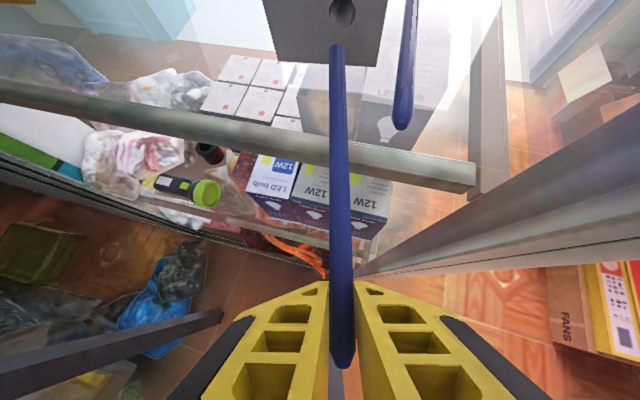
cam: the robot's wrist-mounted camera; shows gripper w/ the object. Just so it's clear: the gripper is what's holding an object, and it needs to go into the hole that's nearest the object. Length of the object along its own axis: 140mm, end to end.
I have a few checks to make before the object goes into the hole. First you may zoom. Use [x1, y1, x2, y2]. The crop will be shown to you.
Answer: [260, 0, 400, 140]
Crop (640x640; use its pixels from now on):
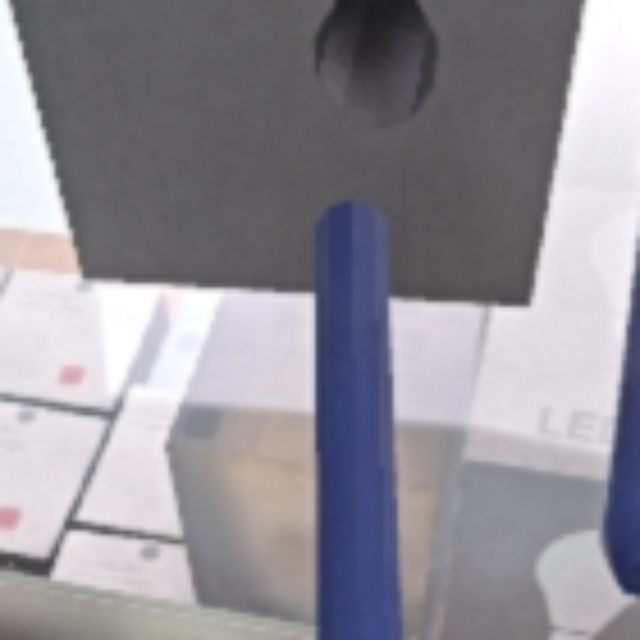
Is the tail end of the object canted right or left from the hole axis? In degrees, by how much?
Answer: Right, 12.3°
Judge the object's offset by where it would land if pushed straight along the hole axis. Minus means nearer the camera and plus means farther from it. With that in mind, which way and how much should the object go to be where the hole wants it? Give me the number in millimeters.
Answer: -4.9 mm
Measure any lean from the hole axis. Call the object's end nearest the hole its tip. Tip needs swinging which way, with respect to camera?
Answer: Away from the camera.
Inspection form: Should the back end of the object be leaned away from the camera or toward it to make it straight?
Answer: The back end should be leaned 9.0° toward the camera.
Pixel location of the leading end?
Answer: (351, 231)
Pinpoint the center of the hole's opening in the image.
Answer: (375, 61)
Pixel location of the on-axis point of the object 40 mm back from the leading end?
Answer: (357, 572)
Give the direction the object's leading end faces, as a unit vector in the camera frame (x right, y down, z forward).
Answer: [0.00, -0.99, 0.17]
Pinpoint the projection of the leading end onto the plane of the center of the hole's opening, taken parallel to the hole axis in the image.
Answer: (378, 114)
